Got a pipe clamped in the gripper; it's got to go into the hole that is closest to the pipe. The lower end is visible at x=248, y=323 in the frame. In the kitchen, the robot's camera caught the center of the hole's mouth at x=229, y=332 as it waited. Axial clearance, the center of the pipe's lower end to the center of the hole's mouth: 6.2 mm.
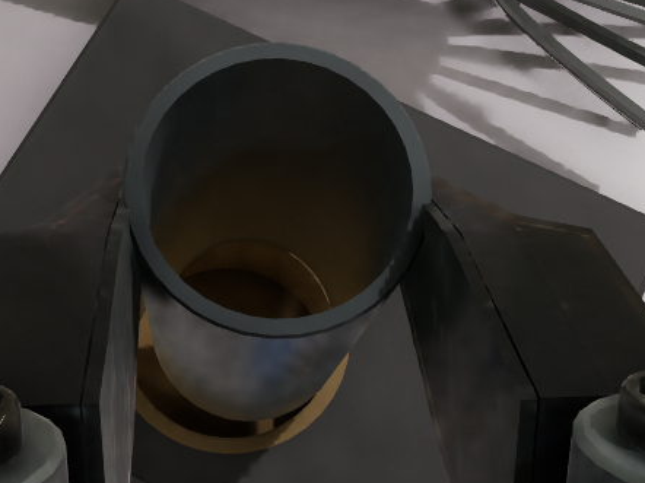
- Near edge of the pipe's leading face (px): x=238, y=421
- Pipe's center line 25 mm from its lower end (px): x=255, y=289
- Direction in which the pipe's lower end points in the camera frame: [-0.02, 0.29, 0.96]
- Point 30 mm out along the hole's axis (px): x=234, y=267
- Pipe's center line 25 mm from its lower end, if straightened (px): x=254, y=266
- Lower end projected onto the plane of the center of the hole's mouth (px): x=246, y=335

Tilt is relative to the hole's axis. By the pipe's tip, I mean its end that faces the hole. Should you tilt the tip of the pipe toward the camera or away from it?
toward

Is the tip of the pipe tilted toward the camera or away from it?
away

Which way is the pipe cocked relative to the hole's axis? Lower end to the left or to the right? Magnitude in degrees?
Left, 0.8°

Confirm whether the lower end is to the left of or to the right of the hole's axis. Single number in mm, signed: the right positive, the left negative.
2.7
